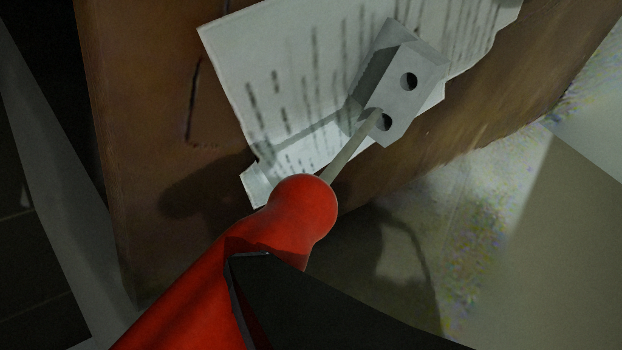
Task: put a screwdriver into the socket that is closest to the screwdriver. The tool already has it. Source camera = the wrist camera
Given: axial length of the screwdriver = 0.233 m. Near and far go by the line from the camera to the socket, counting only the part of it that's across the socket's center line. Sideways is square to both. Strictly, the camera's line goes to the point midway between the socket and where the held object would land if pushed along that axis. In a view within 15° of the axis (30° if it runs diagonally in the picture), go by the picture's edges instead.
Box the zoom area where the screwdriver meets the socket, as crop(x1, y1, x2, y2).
crop(330, 60, 430, 160)
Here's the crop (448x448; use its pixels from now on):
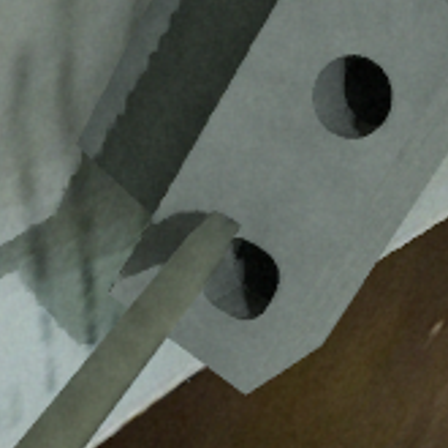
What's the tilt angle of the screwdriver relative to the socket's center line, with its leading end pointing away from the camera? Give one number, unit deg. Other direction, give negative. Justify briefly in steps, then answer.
Leading end at (228, 219)
50 mm back along its center line: (133, 341)
If it were straight, that would be at (66, 293)
The difference has a component of 36.9 px nearer to the camera
At about 7.73 px/mm, that's 36.9 / 7.73 = 4.8 mm
Its rear end leans asin(4.8 / 50) = 6° that way, so its leading end points further from the camera
So: 6
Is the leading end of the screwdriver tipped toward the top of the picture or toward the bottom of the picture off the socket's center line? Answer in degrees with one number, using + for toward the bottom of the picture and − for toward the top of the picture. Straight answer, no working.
-10
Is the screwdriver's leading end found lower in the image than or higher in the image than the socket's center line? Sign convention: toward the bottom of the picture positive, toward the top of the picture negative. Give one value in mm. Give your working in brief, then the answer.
Leading end at (228, 219), socket at (239, 279)
Gap along the axis ≈ 4.4 mm
Pushed straight in, it lands at (240, 214)
Its miss has a component of 57.7 px toward the top of the picture
Scale that way ≈ 7.29 px/mm
Offset = 57.7 / 7.29 = 7.9 mm
So: -7.9
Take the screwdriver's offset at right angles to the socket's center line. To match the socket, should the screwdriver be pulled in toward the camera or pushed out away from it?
Pushed out
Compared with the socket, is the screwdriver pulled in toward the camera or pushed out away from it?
Pulled in
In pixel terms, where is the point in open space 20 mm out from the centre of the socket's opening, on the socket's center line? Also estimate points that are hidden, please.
(183, 308)
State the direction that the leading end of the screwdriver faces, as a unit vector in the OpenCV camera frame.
[0.35, -0.40, 0.85]
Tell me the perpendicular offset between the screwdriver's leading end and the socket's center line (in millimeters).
9.0 mm
